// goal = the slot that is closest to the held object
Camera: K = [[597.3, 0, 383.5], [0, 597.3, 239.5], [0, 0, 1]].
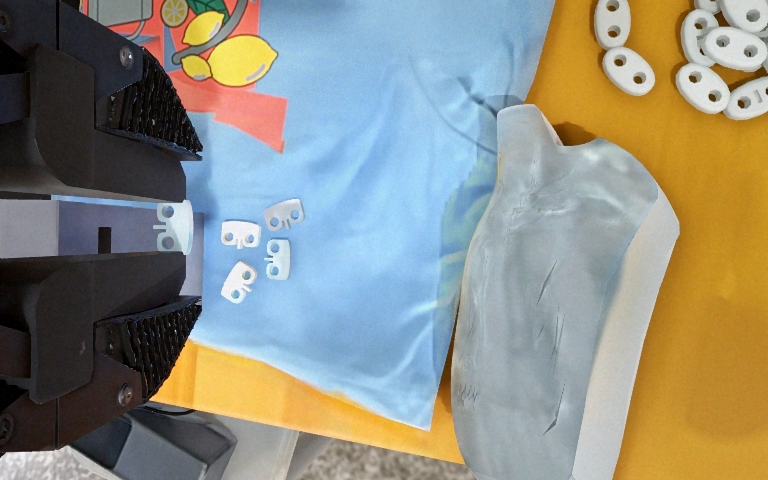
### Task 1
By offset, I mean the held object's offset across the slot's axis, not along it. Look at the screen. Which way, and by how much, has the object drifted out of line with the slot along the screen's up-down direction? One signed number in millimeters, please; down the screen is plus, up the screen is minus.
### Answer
-11 mm

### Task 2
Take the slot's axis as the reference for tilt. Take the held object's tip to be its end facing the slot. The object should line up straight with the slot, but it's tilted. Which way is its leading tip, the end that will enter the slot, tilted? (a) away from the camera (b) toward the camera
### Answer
b

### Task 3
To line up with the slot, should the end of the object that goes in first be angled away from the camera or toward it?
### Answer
away

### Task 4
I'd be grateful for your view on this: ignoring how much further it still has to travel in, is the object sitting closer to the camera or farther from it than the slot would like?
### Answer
closer

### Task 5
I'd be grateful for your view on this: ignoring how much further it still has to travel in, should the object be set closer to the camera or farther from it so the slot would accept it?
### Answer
farther
